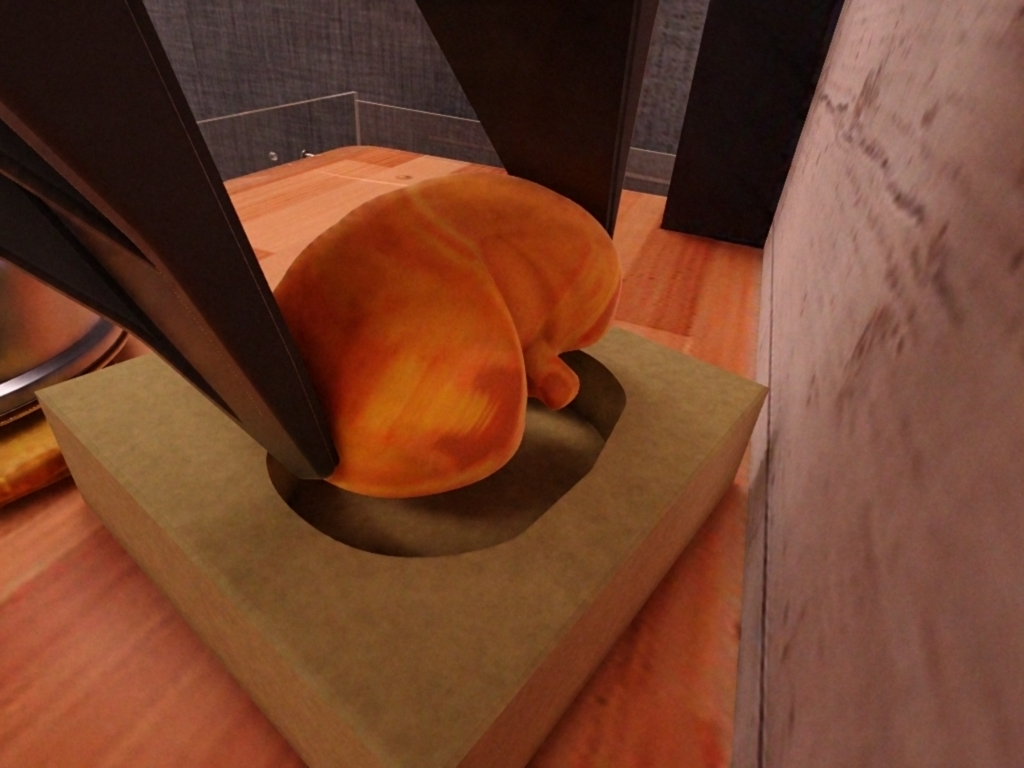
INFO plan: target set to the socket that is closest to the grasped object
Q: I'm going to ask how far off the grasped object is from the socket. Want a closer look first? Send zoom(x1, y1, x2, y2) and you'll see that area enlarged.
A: zoom(100, 110, 720, 730)
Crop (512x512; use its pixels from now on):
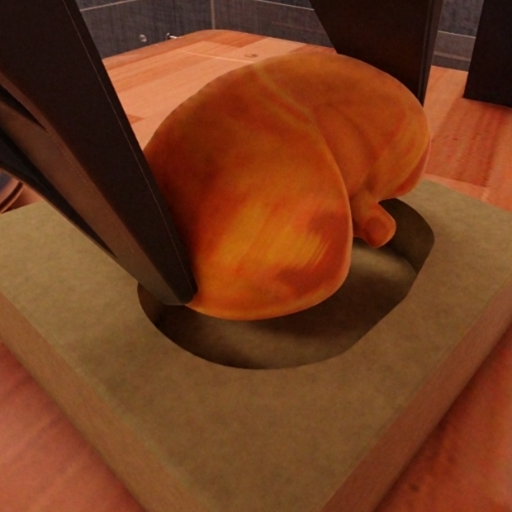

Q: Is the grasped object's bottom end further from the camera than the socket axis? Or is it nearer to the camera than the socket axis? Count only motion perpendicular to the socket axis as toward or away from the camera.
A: further

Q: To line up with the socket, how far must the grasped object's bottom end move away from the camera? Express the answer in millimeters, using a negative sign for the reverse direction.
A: -6.5

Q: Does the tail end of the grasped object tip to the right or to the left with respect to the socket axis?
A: left

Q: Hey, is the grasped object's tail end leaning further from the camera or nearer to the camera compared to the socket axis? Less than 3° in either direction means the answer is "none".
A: nearer

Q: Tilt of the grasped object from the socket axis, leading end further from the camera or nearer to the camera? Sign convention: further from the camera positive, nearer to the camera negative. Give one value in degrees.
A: 13

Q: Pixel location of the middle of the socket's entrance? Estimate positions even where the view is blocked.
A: (299, 247)

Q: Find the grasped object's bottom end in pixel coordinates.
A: (291, 194)

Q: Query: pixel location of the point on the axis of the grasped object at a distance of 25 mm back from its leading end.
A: (278, 86)

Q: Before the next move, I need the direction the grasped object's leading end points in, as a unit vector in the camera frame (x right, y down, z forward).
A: [0.02, 0.69, 0.72]

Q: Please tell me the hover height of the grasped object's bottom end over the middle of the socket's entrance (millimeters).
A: 8.9 mm

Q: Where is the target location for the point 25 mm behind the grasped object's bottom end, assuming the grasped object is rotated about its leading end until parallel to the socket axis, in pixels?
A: (294, 74)

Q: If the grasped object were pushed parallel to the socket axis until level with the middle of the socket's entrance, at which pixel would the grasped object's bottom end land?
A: (290, 229)
